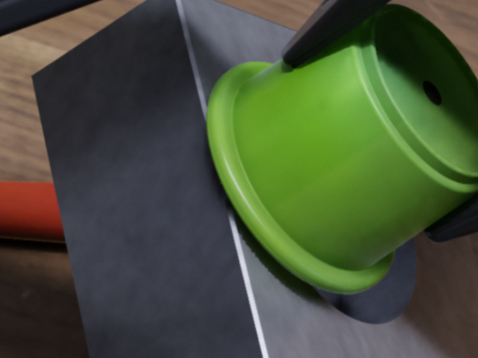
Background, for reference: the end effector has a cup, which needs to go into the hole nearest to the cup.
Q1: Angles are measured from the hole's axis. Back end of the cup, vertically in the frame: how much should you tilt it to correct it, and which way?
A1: 5.1°, down

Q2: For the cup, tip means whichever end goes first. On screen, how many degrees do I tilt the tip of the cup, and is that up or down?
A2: 5.1°, up

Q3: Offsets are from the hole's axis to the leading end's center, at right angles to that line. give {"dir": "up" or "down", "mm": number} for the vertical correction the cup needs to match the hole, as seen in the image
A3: {"dir": "down", "mm": 8.3}

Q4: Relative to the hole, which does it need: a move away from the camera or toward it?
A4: away

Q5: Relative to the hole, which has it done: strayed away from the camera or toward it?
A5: toward

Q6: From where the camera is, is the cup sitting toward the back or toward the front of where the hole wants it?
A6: front
